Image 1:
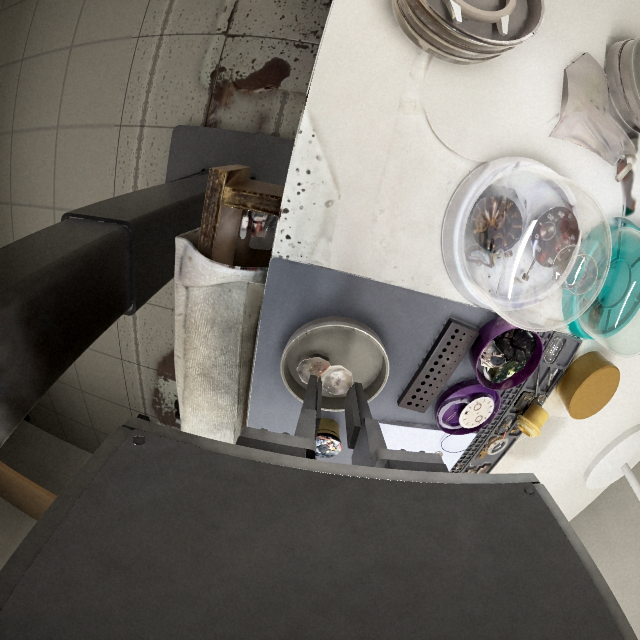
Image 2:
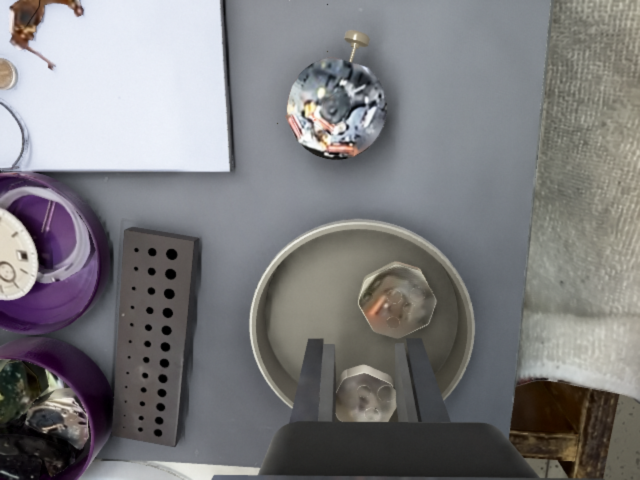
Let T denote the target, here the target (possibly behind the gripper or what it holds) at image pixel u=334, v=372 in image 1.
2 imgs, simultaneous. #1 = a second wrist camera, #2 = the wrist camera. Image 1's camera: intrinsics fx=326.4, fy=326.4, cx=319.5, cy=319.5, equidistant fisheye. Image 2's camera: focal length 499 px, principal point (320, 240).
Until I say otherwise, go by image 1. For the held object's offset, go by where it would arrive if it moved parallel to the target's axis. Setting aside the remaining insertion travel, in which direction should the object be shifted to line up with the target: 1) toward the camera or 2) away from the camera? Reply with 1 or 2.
2
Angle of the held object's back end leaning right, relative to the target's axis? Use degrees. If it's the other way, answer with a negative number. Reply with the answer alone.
0
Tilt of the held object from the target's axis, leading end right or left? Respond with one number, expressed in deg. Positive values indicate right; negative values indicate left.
0
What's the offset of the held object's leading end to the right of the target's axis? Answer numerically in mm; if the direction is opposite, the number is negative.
1.3
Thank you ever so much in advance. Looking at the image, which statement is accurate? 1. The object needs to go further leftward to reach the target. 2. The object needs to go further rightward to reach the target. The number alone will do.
1
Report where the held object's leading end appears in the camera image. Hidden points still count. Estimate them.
(336, 378)
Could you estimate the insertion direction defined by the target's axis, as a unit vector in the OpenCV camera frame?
[0.04, -0.48, 0.88]
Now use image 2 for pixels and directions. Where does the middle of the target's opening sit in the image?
(360, 332)
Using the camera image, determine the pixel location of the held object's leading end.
(364, 393)
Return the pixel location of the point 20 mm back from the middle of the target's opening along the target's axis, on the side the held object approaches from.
(360, 361)
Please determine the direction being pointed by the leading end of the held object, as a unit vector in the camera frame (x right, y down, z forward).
[0.05, -0.28, 0.96]
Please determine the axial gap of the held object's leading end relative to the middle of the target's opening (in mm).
18.3 mm
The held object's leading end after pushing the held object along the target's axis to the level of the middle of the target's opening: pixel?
(363, 363)
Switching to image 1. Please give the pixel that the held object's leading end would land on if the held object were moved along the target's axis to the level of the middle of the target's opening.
(336, 359)
